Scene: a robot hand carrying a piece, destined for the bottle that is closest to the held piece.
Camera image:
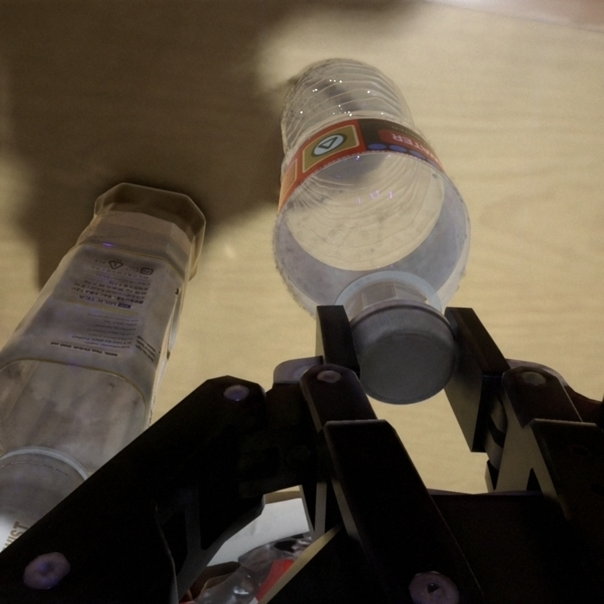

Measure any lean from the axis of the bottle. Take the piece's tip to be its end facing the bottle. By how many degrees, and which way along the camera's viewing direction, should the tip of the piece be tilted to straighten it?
1.5° toward the camera

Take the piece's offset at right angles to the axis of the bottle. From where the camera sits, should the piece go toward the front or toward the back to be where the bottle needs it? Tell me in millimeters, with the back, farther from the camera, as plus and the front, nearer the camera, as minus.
+2.2 mm

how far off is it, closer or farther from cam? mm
closer, 2.2 mm

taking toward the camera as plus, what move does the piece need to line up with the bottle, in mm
-2.2 mm
